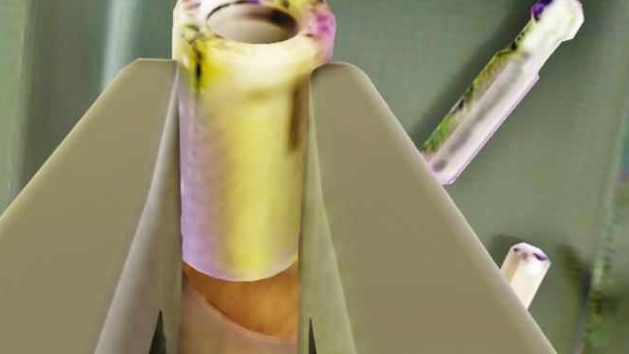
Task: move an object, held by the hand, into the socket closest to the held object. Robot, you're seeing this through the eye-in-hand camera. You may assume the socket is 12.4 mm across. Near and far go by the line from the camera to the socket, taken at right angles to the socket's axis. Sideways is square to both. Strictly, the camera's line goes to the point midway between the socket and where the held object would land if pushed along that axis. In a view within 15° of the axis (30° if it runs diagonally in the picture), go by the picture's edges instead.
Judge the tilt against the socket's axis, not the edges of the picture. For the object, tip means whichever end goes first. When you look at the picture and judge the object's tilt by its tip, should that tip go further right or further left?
The tip should go further left.

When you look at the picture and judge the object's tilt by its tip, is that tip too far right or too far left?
The tip is too far right.

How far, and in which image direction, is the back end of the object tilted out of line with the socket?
21° to the left

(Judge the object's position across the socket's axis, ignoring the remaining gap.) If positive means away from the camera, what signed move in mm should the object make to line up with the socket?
+2.9 mm

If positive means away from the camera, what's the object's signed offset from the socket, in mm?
-2.9 mm

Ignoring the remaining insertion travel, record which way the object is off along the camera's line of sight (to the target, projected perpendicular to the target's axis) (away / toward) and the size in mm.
Toward, 2.9 mm

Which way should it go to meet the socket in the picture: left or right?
Right

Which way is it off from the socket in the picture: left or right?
Left
